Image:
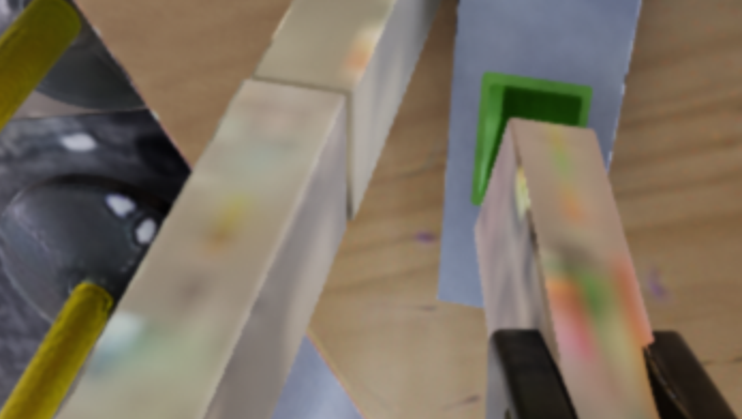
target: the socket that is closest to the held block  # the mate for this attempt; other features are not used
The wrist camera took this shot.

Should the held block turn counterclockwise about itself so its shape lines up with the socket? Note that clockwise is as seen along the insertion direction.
yes

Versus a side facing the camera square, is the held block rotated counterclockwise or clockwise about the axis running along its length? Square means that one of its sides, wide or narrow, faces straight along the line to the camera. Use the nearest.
clockwise

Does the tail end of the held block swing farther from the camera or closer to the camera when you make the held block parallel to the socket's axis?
farther

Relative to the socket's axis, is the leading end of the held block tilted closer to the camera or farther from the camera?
farther

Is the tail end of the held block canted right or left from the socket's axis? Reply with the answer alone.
right

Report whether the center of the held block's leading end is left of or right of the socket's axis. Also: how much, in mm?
2 mm right

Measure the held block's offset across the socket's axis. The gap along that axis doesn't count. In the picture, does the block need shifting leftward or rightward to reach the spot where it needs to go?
It needs shifting leftward.

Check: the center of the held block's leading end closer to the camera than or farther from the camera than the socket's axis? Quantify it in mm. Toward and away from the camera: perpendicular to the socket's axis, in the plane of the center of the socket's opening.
2 mm closer

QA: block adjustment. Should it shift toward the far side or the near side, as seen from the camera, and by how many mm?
Far side, 2 mm

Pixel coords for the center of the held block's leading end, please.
[532, 180]

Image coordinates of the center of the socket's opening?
[528, 148]

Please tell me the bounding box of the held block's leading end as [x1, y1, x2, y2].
[473, 115, 595, 240]

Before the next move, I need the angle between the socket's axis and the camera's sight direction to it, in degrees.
38

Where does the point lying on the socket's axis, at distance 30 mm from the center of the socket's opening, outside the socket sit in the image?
[501, 260]

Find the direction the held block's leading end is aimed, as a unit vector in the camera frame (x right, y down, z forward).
[0.00, -0.66, 0.75]

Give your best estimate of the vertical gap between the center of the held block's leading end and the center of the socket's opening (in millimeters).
11

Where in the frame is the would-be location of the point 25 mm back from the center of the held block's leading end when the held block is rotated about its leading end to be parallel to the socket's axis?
[509, 279]

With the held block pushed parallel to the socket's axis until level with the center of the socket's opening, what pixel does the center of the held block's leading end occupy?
[541, 141]

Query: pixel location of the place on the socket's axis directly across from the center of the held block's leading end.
[518, 188]
